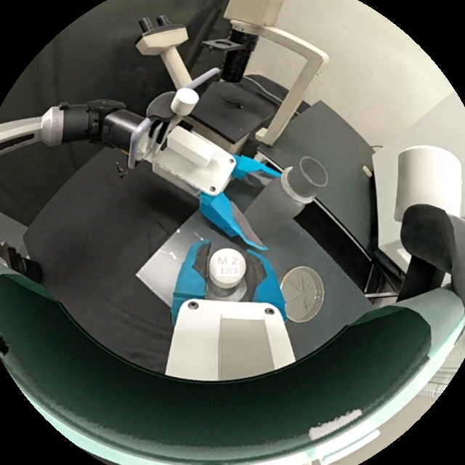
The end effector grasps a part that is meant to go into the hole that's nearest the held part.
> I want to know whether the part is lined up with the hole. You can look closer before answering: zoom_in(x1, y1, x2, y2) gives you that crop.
zoom_in(170, 230, 270, 330)
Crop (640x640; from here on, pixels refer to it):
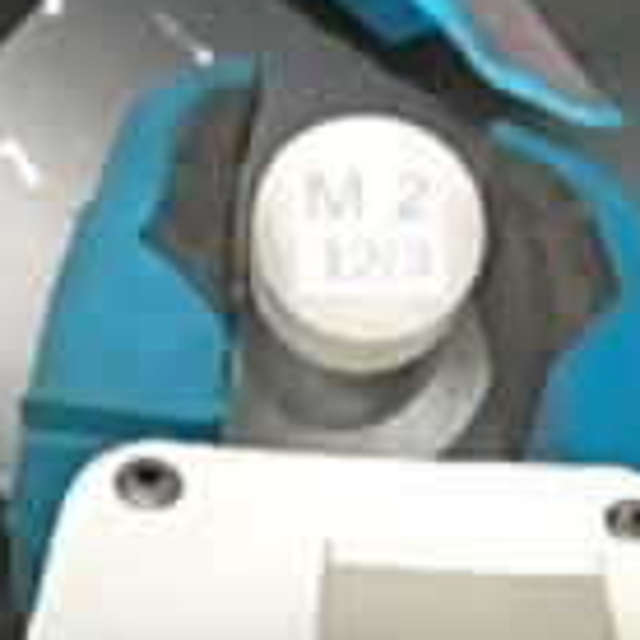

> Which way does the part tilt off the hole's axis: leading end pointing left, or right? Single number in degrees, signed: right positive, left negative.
9

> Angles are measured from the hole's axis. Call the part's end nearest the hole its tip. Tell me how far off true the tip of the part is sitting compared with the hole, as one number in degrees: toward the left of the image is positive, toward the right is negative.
-9°

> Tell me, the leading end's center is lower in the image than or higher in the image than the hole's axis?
Higher

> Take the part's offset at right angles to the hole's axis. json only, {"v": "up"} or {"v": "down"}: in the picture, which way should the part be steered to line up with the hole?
{"v": "down"}

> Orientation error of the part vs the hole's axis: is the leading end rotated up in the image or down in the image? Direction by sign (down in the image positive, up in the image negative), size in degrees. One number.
10

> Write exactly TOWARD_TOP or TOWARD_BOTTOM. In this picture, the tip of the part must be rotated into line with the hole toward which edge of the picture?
TOWARD_TOP
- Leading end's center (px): (359, 263)
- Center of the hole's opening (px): (341, 325)
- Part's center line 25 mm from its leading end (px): (368, 227)
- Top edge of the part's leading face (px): (358, 160)
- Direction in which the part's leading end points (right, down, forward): [-0.09, 0.44, 0.89]
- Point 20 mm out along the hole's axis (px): (363, 323)
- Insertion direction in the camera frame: [-0.26, 0.27, 0.93]

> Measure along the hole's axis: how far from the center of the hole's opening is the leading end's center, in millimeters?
Can't tell exactly from nearly end-on: roughly 2 to 27 mm. A side view would help.
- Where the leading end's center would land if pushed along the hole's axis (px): (338, 270)
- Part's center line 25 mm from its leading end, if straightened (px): (392, 253)
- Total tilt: 14 degrees
